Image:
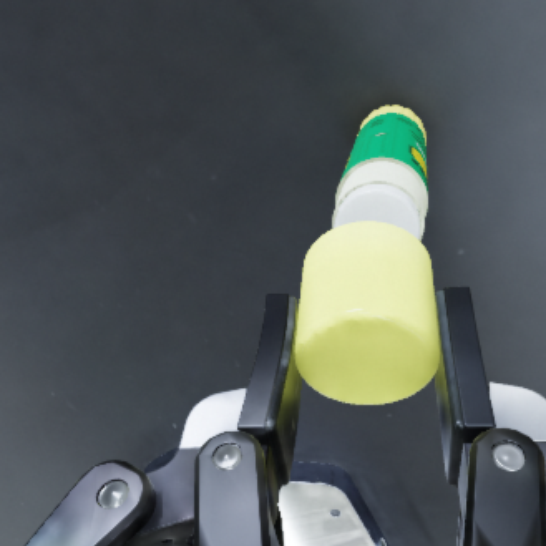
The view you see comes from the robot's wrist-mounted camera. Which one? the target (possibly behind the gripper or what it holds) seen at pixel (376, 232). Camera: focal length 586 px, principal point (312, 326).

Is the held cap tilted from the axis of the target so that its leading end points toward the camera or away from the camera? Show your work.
Leading end at (366, 272)
20 mm back along its center line: (366, 332)
If it were straight, that would be at (359, 312)
The difference has a component of 20.8 px away from the camera
At about 3.97 px/mm, that's 20.8 / 3.97 = 5.2 mm
Its tail end leans asin(5.2 / 20) = 15° that way, so its leading end points toward the camera
=> Toward
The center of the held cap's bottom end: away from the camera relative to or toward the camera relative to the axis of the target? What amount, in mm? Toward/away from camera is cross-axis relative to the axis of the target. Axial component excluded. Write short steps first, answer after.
Leading end at (366, 272), target at (376, 232)
Gap along the axis ≈ 29.9 mm
Pushed straight on, it lands at (374, 227)
Its miss has a component of 4.8 px toward the camera
Scale that way ≈ 3.29 px/mm
Offset = 4.8 / 3.29 = 1.5 mm
=> 1.5 mm toward
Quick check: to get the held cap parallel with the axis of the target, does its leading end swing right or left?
Right
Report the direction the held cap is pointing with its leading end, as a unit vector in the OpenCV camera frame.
[0.07, -0.73, 0.68]
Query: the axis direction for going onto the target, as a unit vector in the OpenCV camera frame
[0.15, -0.51, 0.85]
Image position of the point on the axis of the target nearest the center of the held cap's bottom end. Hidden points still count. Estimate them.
(368, 278)
